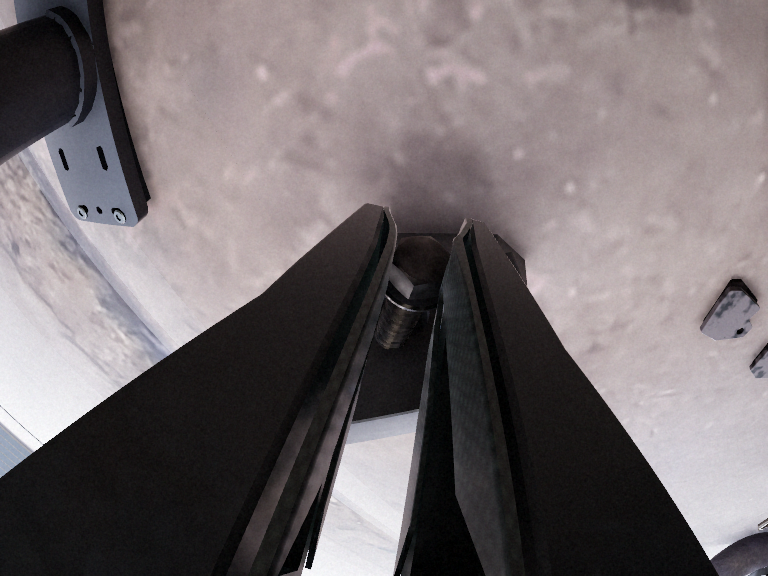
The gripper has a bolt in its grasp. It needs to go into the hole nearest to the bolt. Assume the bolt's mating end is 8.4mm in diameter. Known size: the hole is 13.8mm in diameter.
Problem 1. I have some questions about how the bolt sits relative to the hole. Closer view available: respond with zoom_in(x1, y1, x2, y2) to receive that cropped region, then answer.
zoom_in(310, 250, 490, 430)
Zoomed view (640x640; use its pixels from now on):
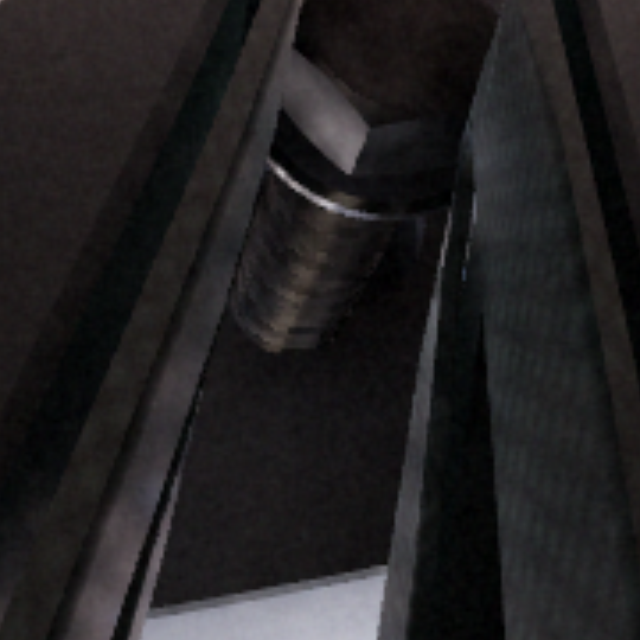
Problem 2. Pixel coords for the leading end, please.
(289, 300)
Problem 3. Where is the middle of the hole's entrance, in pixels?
(330, 225)
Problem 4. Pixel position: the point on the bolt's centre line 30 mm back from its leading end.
(386, 72)
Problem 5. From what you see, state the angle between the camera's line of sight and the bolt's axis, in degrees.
25.5°
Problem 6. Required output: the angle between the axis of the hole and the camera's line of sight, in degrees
27.4°
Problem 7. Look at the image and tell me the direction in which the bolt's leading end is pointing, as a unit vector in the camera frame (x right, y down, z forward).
[-0.15, 0.50, 0.85]
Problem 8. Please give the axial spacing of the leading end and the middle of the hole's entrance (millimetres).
2 mm
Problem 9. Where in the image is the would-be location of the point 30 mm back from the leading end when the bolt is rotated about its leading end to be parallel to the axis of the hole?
(248, 63)
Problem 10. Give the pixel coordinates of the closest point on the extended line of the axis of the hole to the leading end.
(329, 214)
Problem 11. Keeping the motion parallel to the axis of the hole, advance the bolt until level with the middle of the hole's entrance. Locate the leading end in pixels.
(290, 310)
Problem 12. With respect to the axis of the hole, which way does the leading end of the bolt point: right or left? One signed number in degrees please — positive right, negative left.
-13.6
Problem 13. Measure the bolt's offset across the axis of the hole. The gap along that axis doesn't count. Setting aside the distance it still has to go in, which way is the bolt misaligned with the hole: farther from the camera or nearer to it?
Nearer
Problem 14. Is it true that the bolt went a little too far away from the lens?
No
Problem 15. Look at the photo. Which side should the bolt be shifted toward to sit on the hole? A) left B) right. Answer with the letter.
B
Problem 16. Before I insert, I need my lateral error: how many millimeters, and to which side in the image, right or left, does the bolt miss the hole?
4 mm, left
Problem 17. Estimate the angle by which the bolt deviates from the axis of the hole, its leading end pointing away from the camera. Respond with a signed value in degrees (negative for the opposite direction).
2.1
